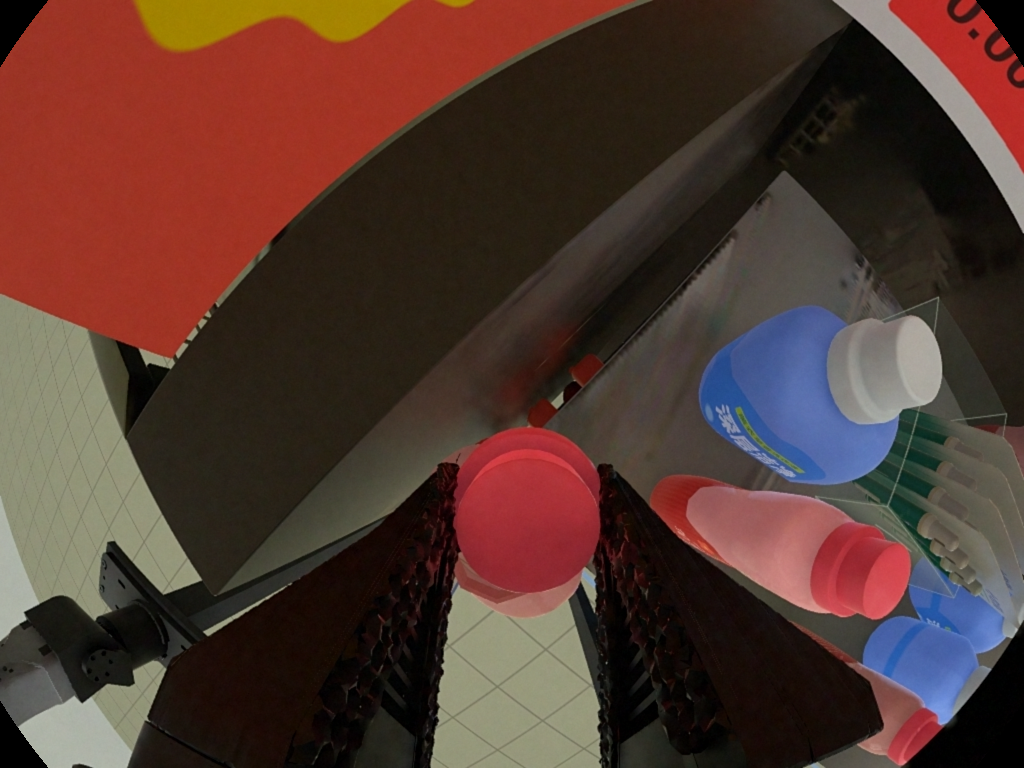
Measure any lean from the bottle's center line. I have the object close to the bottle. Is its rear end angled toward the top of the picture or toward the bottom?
Bottom
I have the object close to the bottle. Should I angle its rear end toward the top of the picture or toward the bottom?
Top
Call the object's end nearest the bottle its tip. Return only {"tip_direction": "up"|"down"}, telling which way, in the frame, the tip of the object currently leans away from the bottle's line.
{"tip_direction": "up"}
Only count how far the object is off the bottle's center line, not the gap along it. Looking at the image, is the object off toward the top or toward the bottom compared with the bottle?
It's off toward the top of the image.
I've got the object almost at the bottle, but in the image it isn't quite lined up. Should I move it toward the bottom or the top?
bottom
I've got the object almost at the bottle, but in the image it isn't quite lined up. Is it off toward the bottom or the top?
top
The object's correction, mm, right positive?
-8.2 mm
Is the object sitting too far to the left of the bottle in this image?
No
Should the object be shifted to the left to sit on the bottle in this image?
Yes
